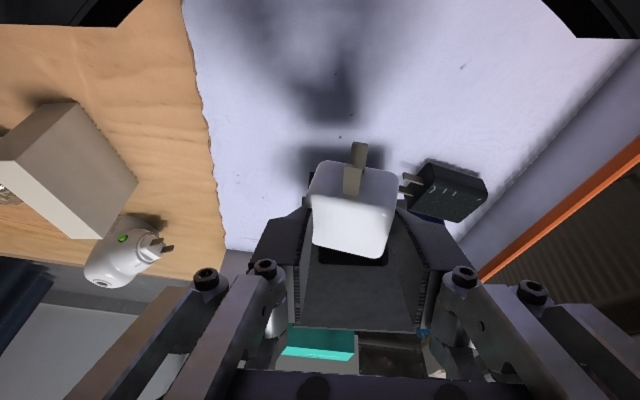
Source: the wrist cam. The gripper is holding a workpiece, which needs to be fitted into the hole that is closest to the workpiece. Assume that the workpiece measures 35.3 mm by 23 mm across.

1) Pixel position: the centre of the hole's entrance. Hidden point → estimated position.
[352, 242]

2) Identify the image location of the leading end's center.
[348, 234]

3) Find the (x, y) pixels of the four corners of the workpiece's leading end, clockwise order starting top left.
[323, 210], [384, 223], [377, 261], [311, 245]

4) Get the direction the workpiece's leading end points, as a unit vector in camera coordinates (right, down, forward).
[0.02, 0.63, 0.78]

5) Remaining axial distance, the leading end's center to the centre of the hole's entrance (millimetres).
Unclear from nearly end-on: roughly 0 to 16 mm. A side view would settle it.

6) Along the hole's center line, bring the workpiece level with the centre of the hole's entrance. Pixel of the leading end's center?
[347, 240]

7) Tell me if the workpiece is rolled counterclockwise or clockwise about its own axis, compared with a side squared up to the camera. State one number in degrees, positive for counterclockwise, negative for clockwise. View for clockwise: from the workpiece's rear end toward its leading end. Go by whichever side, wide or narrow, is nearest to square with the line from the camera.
-8

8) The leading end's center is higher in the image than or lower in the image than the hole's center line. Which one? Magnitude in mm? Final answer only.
higher, 0.7 mm

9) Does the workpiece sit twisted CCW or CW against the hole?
It sits twisted 13° CW.

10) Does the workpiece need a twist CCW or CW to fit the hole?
It needs a 13° twist CCW.

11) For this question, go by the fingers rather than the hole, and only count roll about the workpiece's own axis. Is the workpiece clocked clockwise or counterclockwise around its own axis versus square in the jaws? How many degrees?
clockwise, 13°

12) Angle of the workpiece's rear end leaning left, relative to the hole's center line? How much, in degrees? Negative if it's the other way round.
-1

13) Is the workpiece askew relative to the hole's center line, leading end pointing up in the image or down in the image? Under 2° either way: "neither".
down
